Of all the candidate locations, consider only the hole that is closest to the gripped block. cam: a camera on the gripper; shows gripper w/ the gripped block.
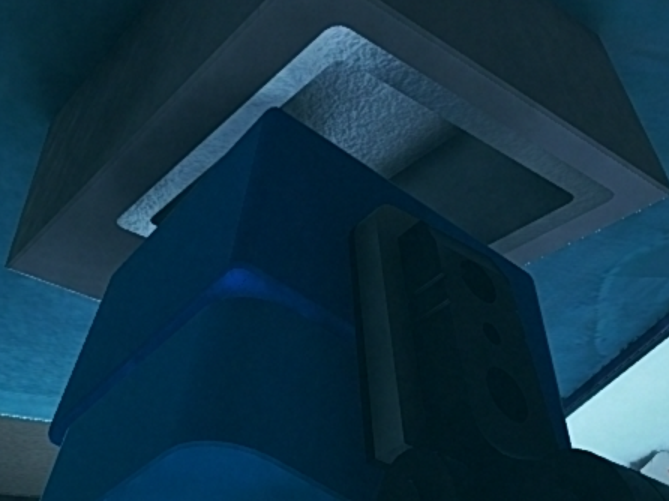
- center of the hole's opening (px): (352, 210)
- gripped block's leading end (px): (308, 273)
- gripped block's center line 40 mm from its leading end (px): (286, 467)
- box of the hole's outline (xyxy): [146, 56, 578, 311]
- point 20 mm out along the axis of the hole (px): (359, 293)
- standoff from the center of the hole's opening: 15.6 mm
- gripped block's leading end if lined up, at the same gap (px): (358, 274)
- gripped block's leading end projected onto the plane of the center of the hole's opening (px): (306, 210)

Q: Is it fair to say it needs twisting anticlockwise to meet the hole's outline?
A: No

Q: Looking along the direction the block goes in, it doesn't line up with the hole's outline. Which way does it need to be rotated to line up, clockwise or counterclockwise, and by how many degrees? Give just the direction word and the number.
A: clockwise 3

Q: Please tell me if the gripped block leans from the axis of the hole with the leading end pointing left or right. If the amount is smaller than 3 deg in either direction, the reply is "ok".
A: right

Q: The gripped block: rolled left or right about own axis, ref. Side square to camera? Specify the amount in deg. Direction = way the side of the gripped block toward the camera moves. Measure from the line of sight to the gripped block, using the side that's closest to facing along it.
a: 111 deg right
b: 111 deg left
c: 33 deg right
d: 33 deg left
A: c

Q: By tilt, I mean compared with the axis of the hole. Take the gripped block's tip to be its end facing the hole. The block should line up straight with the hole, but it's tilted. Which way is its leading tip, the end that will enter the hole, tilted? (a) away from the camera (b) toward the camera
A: a

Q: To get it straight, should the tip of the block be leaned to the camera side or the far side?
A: Lean it 12° to the camera side.
